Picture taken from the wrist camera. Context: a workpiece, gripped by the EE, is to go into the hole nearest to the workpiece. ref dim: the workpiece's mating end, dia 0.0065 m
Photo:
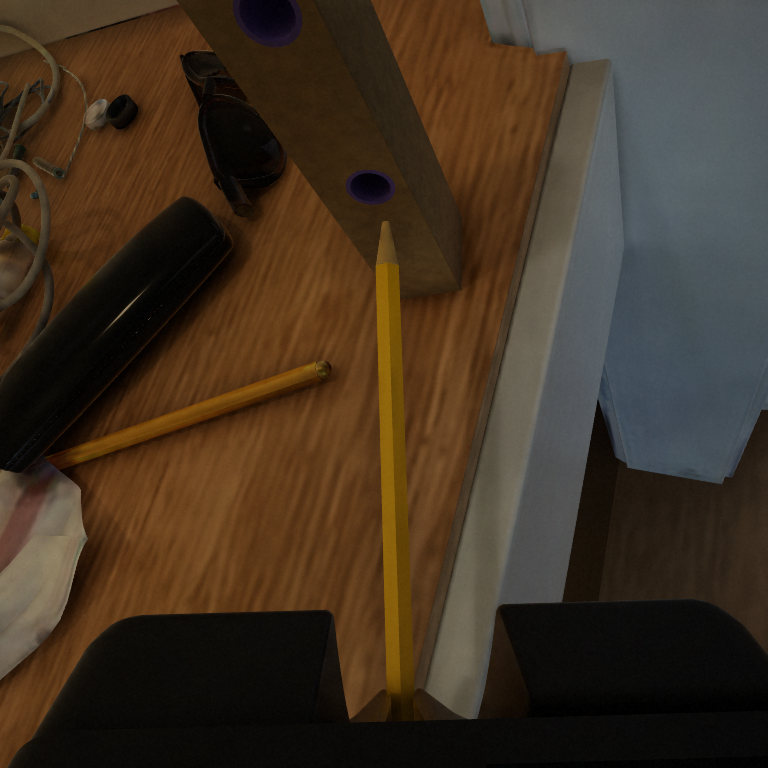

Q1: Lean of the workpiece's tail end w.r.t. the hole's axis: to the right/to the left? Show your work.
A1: Leading end at x=385, y=222
50 mm back along its center line: x=390, y=386
If it were straight, that would be at x=373, y=377
The difference has a component of 18.9 px to the right
At about 3.72 px/mm, that's 18.9 / 3.72 = 5.1 mm
Its tail end leans asin(5.1 / 50) = 6° that way, so its leading end points to the left
Final answer: right
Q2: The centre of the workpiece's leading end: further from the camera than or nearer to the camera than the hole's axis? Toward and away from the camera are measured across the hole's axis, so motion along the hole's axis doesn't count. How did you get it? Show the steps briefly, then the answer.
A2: Leading end at x=385, y=222, hole at x=370, y=187
Gap along the axis ≈ 11.5 mm
Pushed straight in, it lands at x=388, y=191
Its miss has a component of 2.0 px further from the camera
Scale that way ≈ 2.3 px/mm
Offset = 2.0 / 2.3 = 0.9 mm
Final answer: further
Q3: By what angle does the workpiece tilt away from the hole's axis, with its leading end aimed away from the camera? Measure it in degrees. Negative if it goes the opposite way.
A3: -9
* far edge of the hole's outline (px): x=369, y=201
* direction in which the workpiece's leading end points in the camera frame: [-0.03, -0.97, 0.24]
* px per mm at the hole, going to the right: 3.3
